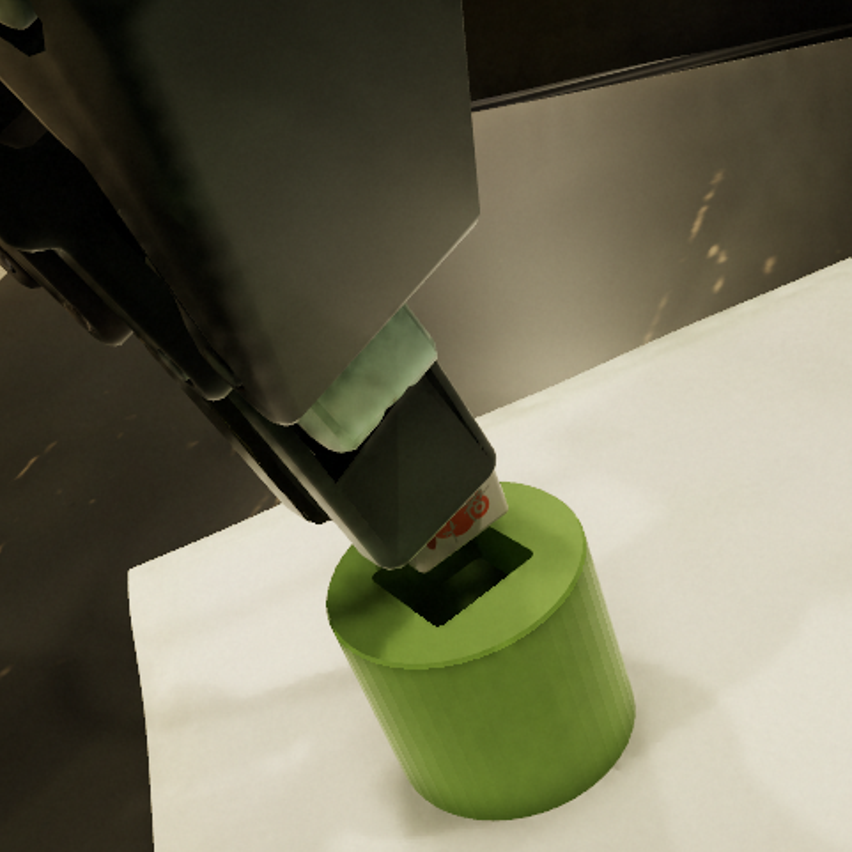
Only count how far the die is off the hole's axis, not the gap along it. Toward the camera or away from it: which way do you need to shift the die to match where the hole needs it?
Toward
